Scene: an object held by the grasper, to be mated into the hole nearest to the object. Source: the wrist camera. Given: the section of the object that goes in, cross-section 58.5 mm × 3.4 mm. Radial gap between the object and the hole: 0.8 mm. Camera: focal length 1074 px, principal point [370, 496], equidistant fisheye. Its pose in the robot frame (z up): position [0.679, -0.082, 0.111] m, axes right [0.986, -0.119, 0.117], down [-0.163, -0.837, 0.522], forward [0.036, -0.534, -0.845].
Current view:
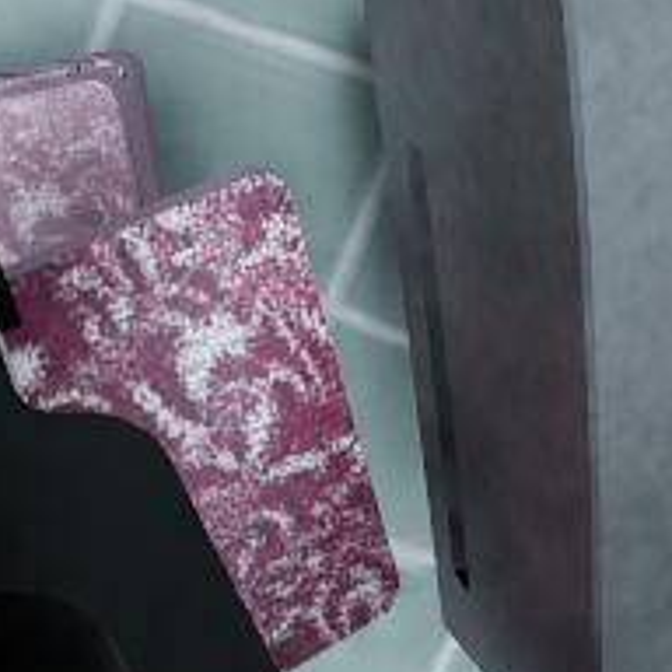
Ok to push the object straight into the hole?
No. Tilt the object's tail end 10.7° up in the image and 11.5° away from the camera, pivoting on its leading end. Roll it 4.5° clockwise, as seen from its tail end. Shift the object 1.9 mm down in the image and 1.5 mm away from the camera. Then guide it straight in.
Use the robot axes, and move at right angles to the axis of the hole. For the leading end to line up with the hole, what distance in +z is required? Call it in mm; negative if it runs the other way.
-0.4
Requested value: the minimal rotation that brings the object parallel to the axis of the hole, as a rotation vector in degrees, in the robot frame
[-1, -15, -4]
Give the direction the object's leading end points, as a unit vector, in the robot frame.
[0.86, 0.07, -0.51]
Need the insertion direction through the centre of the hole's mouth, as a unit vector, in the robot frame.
[0.96, 0.00, -0.27]
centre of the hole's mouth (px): [440, 384]
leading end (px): [345, 395]
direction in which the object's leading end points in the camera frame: [0.78, -0.46, 0.42]
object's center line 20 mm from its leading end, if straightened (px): [180, 444]
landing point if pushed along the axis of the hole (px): [440, 367]
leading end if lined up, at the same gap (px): [347, 411]
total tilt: 15.7°
